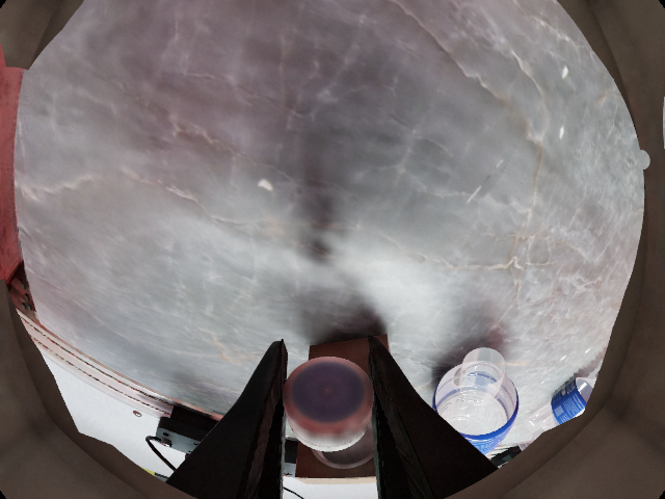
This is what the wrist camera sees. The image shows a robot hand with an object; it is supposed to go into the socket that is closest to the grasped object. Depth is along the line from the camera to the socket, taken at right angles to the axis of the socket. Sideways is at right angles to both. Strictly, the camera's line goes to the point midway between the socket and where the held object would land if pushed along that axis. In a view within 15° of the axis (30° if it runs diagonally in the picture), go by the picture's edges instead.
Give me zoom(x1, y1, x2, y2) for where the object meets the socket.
zoom(260, 329, 430, 499)
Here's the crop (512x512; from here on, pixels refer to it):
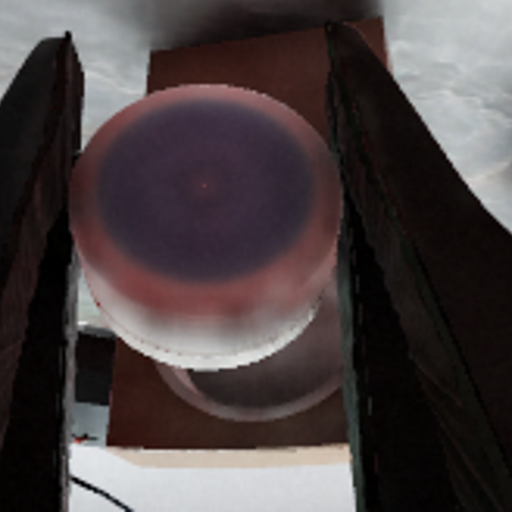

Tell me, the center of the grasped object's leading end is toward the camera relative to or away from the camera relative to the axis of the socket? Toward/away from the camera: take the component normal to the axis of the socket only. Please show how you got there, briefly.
Leading end at (208, 258), socket at (258, 313)
Gap along the axis ≈ 27.4 mm
Pushed straight in, it lands at (260, 324)
Its miss has a component of 10.9 px toward the camera
Scale that way ≈ 5.93 px/mm
Offset = 10.9 / 5.93 = 1.8 mm
So: Toward

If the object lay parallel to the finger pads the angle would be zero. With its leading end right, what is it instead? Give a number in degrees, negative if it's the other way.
+1

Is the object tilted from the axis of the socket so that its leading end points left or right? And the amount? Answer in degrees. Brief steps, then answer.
Leading end at (208, 258)
10 mm back along its center line: (206, 223)
If it were straight, that would be at (183, 225)
The difference has a component of 19.7 px right
At about 8.7 px/mm, that's 19.7 / 8.7 = 2.3 mm
Its back end leans asin(2.3 / 10) = 13° that way, so its leading end points left
So: Left, 13°

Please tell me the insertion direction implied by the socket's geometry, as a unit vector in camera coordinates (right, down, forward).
[0.27, 0.81, 0.52]

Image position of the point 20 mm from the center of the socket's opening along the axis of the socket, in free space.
(222, 265)

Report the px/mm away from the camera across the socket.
5.9

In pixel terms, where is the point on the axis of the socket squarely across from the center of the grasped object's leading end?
(206, 244)
